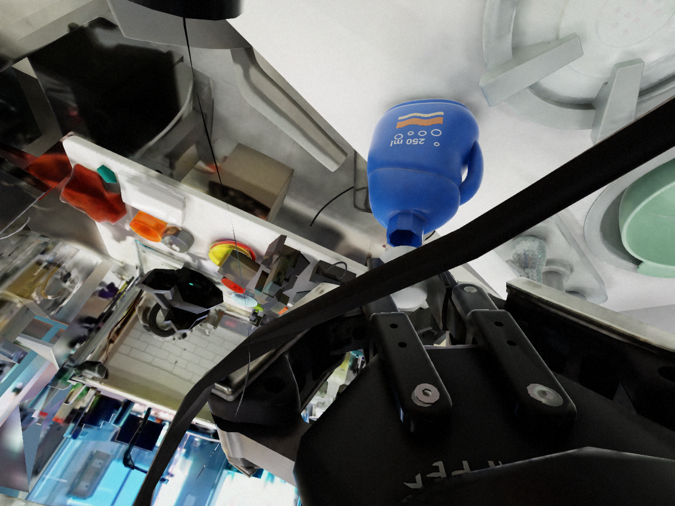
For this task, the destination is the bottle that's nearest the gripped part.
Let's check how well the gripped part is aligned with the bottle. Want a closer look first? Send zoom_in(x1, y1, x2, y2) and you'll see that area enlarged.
zoom_in(350, 200, 460, 310)
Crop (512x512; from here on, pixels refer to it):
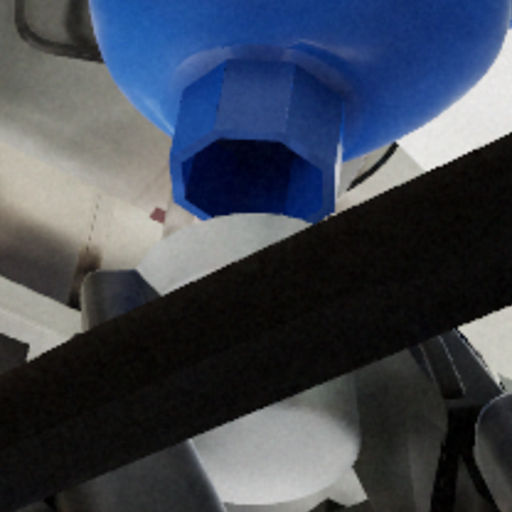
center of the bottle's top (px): (251, 186)
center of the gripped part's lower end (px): (240, 284)
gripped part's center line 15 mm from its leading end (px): (258, 392)
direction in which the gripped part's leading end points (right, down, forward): [0.00, -0.76, 0.65]
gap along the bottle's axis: 11.2 mm
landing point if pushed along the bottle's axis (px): (253, 208)
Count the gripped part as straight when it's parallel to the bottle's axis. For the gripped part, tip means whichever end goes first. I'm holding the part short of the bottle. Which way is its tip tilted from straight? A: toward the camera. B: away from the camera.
B
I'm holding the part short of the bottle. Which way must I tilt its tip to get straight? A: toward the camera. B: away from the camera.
A
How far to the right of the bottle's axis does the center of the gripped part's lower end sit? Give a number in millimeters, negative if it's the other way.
0.6
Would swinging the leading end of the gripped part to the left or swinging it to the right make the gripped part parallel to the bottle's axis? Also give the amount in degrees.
14° right
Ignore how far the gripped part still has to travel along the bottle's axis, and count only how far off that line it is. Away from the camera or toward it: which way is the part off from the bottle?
away
